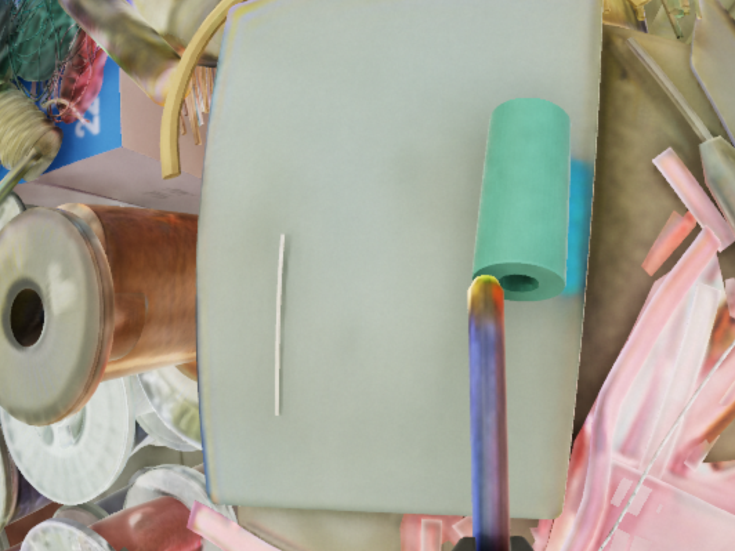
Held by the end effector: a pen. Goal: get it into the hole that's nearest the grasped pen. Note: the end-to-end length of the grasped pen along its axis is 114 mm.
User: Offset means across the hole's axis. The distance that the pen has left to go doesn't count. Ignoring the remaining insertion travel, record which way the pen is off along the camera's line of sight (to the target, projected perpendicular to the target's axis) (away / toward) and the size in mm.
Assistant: Toward, 2 mm
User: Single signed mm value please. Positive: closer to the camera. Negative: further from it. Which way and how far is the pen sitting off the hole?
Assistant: 2
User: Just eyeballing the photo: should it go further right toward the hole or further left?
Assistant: It should go further right.
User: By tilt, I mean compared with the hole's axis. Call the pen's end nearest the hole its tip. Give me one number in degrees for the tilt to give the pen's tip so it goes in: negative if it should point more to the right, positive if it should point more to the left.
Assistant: -6°
